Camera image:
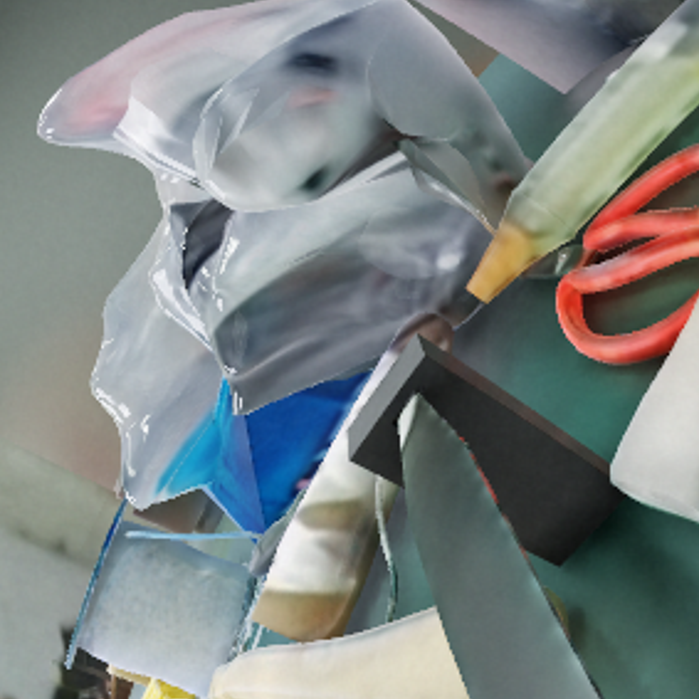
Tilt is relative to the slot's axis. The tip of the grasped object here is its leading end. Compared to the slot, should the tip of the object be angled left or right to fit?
Right.
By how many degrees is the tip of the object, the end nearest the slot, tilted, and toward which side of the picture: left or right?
5° to the left
